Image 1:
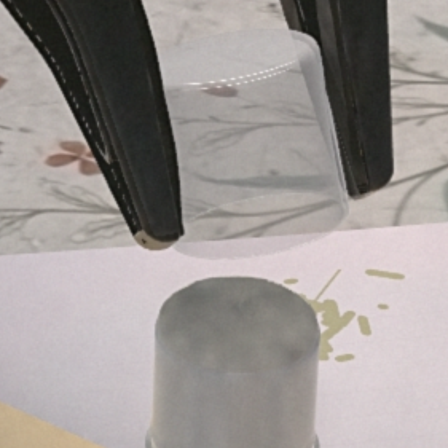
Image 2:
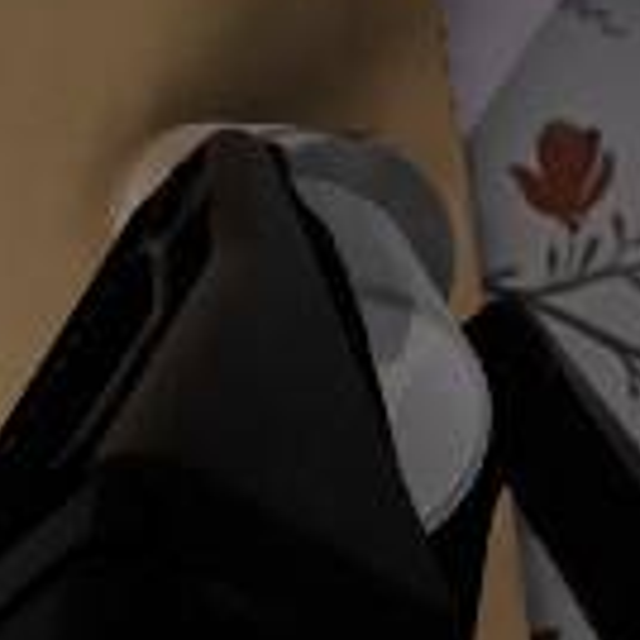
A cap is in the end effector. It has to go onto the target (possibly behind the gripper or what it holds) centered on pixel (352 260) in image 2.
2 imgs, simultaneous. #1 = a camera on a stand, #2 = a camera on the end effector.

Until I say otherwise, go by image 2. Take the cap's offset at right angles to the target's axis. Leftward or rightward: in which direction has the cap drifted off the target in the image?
Leftward
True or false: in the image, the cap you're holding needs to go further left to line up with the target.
False
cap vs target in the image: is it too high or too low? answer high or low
low
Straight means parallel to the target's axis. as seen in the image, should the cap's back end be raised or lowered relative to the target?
it should be raised.
